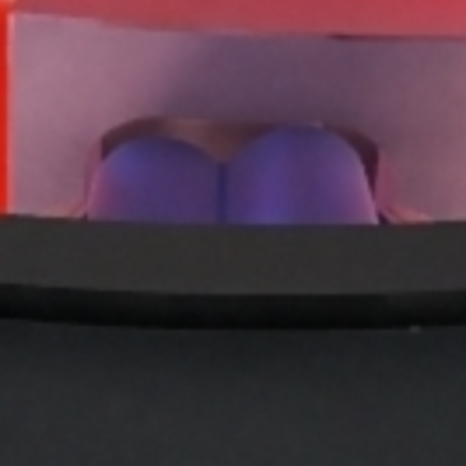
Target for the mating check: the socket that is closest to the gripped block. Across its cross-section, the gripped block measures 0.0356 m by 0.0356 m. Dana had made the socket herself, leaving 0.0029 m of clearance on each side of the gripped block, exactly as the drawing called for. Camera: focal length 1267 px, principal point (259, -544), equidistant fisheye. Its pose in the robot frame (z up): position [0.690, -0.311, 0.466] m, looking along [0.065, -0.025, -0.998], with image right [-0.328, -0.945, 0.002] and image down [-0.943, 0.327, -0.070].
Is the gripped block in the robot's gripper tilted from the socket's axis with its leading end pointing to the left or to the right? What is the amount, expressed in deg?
left, 1 degree

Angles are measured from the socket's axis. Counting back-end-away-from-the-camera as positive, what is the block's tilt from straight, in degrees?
-6 degrees

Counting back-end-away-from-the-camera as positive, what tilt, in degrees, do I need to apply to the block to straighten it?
6 degrees

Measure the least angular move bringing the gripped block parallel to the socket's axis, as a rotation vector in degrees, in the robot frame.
[-3, -5, 0]
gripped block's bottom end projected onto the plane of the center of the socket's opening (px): (235, 237)
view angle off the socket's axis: 32 degrees
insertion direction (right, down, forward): [0.00, 0.07, 1.00]
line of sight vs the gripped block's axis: 26 degrees
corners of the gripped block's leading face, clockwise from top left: (86, 138), (359, 117), (377, 343), (117, 363)

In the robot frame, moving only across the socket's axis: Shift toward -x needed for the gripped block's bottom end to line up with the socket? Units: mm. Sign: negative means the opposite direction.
+2
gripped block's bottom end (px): (235, 248)
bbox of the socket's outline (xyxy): [82, 110, 402, 368]
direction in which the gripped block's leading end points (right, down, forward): [-0.02, 0.17, 0.99]

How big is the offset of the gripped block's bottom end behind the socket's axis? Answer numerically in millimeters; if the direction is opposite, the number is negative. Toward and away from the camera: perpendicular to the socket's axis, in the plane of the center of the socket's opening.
-2

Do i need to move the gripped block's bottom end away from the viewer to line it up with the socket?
yes

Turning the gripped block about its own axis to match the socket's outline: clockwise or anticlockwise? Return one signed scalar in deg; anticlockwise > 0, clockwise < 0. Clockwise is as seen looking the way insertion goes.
-8

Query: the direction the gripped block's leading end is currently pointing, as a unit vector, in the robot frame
[-0.09, 0.05, -0.99]
